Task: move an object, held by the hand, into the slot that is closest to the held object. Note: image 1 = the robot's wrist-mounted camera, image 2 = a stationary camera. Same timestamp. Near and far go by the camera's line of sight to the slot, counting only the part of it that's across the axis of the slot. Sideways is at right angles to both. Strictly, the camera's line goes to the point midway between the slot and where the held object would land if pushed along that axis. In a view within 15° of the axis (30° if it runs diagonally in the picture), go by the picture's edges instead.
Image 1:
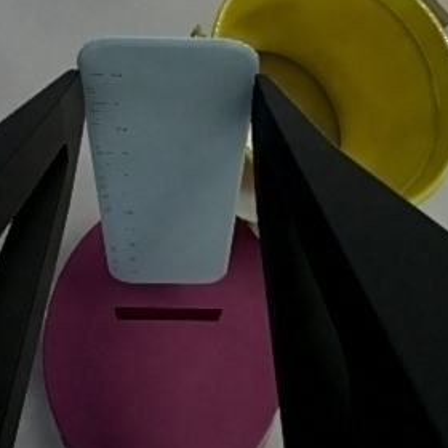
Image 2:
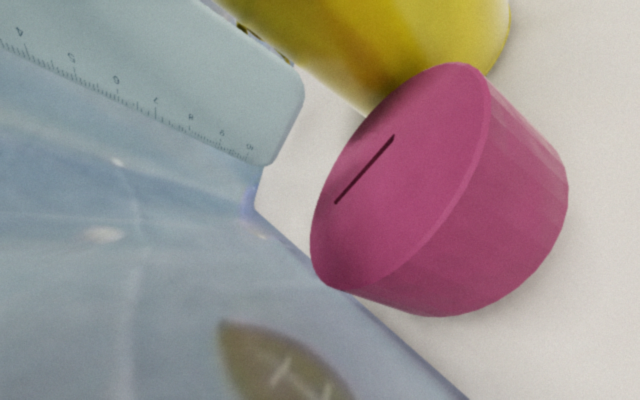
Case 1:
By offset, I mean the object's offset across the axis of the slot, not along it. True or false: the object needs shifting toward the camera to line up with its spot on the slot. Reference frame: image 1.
False
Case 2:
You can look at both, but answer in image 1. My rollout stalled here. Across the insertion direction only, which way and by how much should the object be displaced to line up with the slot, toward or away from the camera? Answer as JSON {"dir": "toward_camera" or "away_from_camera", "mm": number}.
{"dir": "away_from_camera", "mm": 3.0}
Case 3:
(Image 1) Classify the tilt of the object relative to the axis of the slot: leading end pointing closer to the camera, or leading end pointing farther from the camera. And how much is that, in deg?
farther, 3°
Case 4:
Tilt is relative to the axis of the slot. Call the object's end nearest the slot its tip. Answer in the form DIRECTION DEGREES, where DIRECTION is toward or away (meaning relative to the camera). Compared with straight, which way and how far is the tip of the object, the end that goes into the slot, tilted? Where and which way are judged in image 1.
away 3
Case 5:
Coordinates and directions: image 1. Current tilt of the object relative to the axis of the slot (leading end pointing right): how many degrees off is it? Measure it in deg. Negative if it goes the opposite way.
-1
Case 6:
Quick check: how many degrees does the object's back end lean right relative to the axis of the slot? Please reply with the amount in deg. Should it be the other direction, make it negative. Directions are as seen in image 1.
1
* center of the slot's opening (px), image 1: (167, 314)
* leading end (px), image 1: (167, 281)
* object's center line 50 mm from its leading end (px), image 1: (167, 209)
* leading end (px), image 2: (287, 136)
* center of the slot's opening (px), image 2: (359, 175)
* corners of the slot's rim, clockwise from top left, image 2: (393, 133), (396, 138), (333, 207), (333, 201)
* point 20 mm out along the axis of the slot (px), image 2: (319, 151)
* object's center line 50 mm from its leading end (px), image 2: (114, 39)
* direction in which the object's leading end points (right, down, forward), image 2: [0.85, 0.39, 0.34]
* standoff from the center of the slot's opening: 33.1 mm
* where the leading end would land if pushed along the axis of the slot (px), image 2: (361, 178)
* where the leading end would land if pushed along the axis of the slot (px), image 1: (169, 324)
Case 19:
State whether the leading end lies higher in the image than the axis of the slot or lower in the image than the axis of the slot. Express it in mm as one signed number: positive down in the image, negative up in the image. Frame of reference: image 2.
0.7
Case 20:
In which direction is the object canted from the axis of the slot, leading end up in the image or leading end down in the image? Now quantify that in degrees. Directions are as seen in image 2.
0°
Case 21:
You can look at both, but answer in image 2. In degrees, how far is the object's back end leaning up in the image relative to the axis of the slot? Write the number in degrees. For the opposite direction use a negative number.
0
